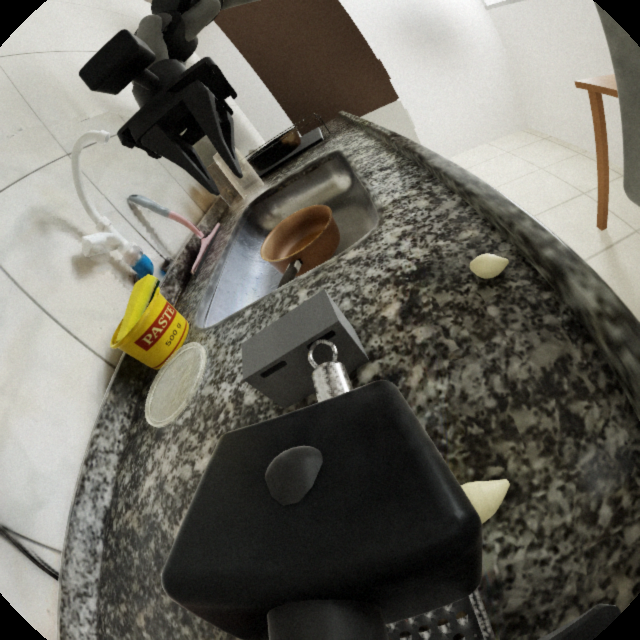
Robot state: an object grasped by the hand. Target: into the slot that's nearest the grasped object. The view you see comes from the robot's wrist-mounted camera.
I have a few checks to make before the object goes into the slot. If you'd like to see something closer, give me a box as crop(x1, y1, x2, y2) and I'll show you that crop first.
crop(280, 300, 380, 400)
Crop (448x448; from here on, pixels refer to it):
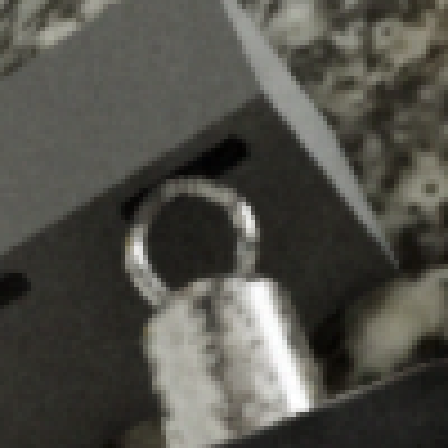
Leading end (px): (170, 180)
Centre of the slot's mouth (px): (184, 181)
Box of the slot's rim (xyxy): [118, 136, 249, 224]
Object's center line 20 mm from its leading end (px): (204, 285)
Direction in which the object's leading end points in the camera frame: [-0.23, -0.67, 0.71]
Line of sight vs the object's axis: 49°
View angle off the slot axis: 43°
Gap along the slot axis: 1.5 mm
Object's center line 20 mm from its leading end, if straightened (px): (202, 276)
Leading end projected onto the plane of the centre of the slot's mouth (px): (168, 174)

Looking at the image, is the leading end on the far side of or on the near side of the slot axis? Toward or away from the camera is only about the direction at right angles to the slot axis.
Near side

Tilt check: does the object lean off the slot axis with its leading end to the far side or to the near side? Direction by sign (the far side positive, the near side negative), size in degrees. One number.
-6

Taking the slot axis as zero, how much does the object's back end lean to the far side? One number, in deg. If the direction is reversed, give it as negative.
6

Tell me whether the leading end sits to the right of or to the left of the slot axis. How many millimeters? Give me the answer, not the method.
1.8 mm left

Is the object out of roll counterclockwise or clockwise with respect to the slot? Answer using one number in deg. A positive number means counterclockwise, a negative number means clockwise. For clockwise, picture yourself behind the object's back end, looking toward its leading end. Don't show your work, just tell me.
-13

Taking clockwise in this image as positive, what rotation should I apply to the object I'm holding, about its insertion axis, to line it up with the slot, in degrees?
-13°
